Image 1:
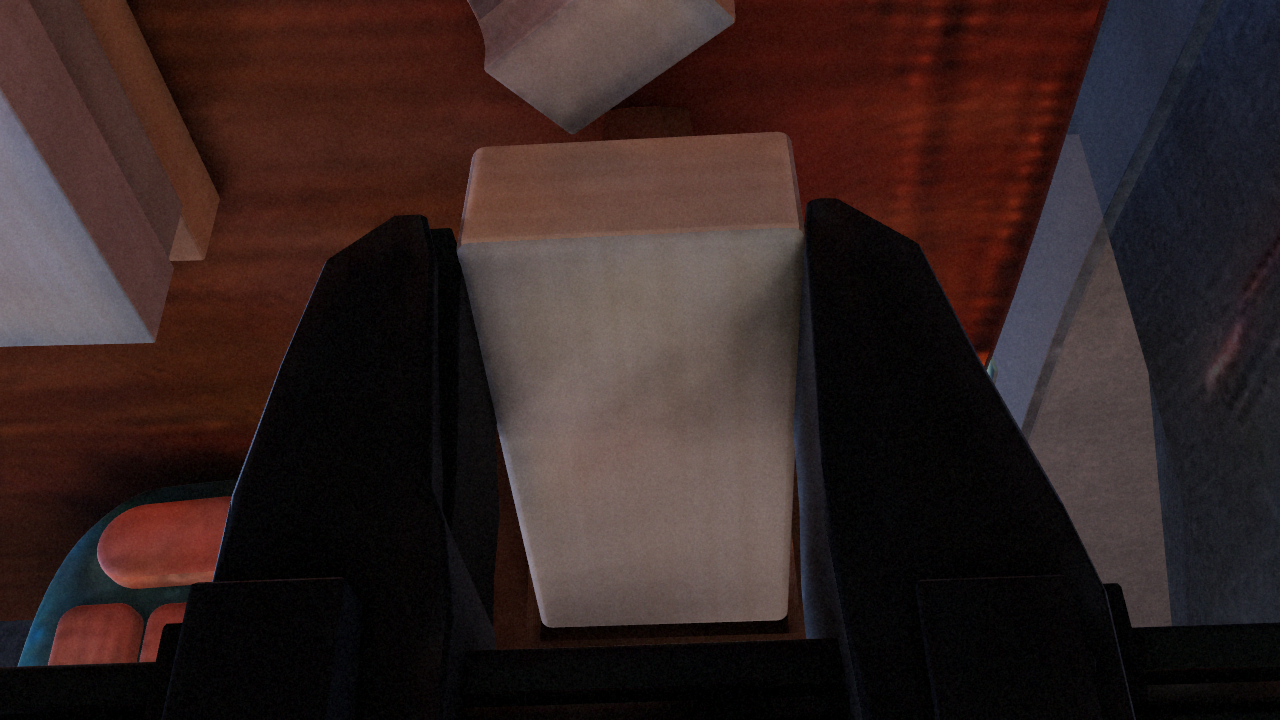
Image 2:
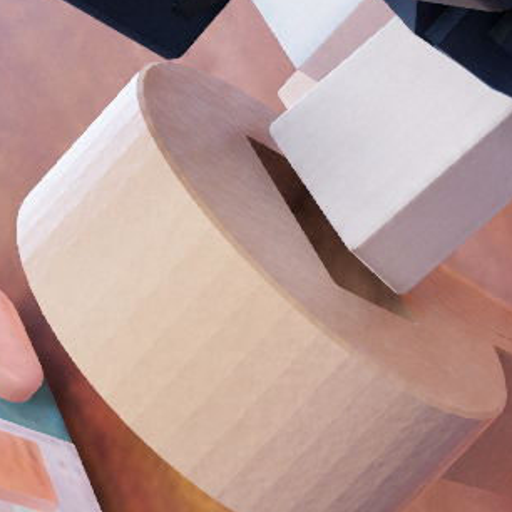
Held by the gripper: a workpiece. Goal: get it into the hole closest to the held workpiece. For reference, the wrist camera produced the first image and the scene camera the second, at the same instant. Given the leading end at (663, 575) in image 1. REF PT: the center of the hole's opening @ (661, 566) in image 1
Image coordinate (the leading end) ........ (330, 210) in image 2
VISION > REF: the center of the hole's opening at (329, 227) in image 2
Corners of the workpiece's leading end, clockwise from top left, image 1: (548, 531), (778, 523), (788, 622), (541, 630)
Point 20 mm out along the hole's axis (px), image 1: (657, 493)
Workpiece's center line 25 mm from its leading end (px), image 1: (652, 447)
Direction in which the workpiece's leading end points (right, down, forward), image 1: [0.06, 0.70, 0.71]
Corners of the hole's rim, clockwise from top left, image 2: (243, 133), (324, 178), (420, 326), (335, 285)
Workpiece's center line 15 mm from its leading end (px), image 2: (409, 142)
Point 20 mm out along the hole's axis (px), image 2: (421, 127)
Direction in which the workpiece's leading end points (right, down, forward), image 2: [-0.76, 0.65, -0.04]
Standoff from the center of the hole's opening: 2.4 mm
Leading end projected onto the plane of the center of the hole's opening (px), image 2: (319, 222)
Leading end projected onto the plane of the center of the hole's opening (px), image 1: (664, 583)
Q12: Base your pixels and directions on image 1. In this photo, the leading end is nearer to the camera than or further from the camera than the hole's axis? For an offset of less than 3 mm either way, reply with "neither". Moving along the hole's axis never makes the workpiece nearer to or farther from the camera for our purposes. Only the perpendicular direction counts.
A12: neither
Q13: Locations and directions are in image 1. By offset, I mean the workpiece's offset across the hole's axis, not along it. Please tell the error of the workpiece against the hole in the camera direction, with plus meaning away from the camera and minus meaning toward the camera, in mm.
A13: -2.4 mm
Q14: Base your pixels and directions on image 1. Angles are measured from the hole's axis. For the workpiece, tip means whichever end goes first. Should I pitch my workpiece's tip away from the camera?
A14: Yes.
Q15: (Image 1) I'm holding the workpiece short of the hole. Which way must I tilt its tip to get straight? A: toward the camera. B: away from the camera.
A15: B
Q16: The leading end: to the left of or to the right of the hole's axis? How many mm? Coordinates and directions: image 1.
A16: Right, 0.2 mm
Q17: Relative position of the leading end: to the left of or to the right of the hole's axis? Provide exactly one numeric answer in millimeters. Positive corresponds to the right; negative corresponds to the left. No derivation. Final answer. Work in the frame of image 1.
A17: 0.2
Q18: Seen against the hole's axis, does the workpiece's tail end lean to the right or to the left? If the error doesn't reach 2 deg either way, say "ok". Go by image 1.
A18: ok
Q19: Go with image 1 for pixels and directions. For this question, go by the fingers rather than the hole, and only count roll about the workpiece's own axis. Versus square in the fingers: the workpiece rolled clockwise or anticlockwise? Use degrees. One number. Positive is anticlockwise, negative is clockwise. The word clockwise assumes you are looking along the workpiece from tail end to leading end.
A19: 0
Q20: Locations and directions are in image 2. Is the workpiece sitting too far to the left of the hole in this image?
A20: Yes
